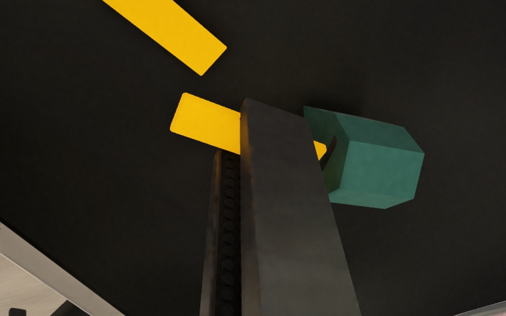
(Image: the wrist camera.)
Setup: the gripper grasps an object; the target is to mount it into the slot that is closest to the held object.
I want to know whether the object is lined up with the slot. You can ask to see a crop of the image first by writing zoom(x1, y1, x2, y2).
zoom(160, 20, 420, 280)
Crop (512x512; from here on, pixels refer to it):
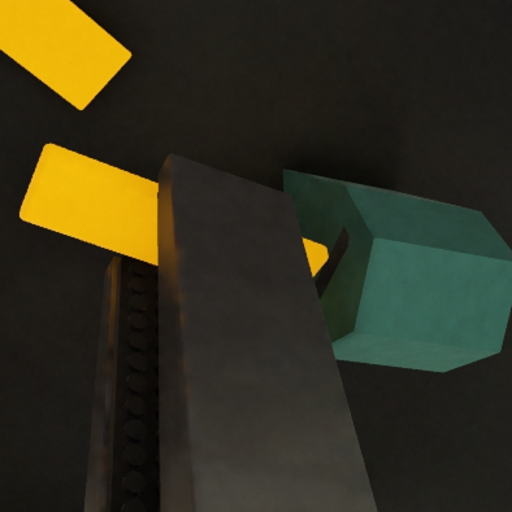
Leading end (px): (307, 281)
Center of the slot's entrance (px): (327, 271)
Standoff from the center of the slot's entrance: 3.5 mm
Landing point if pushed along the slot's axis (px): (325, 284)
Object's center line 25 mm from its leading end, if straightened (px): (173, 260)
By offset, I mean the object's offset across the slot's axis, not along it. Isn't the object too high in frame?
No
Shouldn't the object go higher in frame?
Yes
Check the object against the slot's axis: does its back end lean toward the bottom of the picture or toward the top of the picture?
Up
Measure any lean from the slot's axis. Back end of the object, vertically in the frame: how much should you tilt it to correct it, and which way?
10°, down
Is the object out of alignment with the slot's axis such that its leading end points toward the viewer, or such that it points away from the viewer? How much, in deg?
1° away
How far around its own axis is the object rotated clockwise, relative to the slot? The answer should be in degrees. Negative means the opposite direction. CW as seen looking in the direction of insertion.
7
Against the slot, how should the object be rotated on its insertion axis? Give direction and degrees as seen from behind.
Anticlockwise 7°
